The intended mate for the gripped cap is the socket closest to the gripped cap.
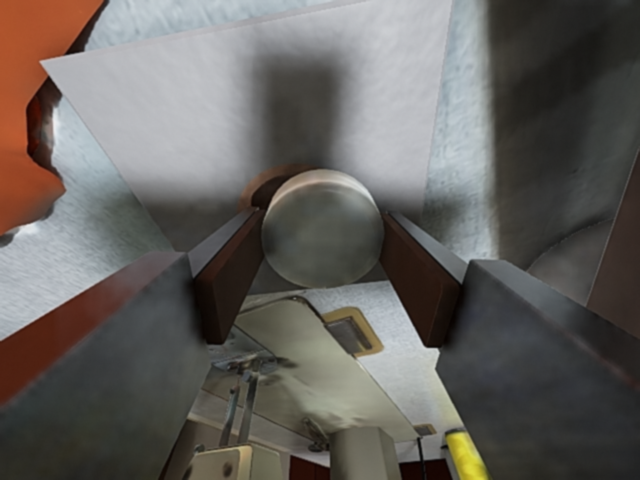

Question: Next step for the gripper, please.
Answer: Tilt the gripped cap's rear end 5.0° away from the viewer, pivoting on its leading end. Move the gripped cap 8.9 mm to the left and 3.5 mm away from the viewer. Then push it straight in.
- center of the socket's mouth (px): (299, 223)
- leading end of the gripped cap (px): (322, 222)
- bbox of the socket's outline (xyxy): [246, 173, 352, 261]
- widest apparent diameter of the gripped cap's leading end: 107 px
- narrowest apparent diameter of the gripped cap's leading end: 94 px
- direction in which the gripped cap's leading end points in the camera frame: [-0.02, -0.55, 0.83]
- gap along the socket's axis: 3.4 mm
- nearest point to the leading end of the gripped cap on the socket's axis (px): (299, 228)
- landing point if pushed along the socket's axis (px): (321, 217)
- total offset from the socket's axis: 9.5 mm
